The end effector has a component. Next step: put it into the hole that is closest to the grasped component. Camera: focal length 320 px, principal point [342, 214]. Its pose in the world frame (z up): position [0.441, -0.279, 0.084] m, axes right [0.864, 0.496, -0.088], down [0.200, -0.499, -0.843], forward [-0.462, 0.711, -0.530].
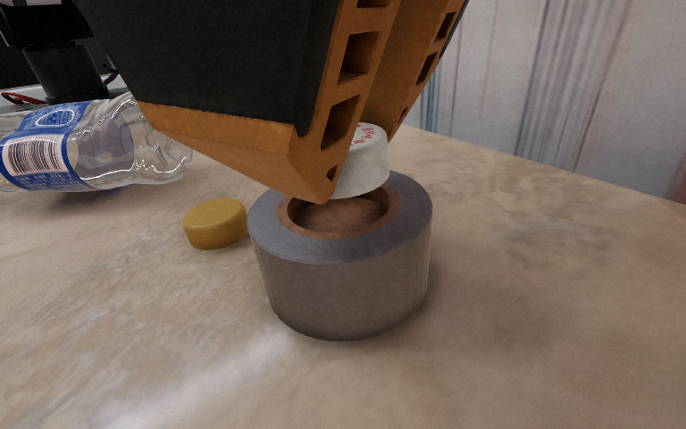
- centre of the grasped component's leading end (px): [340, 176]
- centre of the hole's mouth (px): [338, 202]
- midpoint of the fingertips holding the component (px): [338, 169]
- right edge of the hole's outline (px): [389, 196]
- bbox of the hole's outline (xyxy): [287, 179, 390, 232]
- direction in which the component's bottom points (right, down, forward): [0.11, 0.85, 0.51]
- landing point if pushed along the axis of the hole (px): [342, 202]
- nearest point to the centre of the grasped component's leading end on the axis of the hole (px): [335, 175]
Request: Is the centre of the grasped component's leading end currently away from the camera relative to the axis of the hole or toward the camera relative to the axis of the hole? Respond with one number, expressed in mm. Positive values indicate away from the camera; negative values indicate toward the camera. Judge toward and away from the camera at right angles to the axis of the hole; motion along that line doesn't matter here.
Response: -1
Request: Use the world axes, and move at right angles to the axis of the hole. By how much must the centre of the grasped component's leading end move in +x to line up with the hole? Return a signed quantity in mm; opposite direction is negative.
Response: -2
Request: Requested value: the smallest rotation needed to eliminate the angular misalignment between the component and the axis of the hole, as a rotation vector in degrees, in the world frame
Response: [1, 2, 0]
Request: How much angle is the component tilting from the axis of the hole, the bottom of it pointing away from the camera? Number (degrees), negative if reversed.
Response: -1
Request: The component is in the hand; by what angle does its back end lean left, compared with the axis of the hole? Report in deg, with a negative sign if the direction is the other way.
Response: 1
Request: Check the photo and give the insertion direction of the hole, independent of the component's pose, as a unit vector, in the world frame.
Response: [0.00, 0.00, -1.00]
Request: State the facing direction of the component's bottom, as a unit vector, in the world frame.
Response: [0.03, -0.01, -1.00]
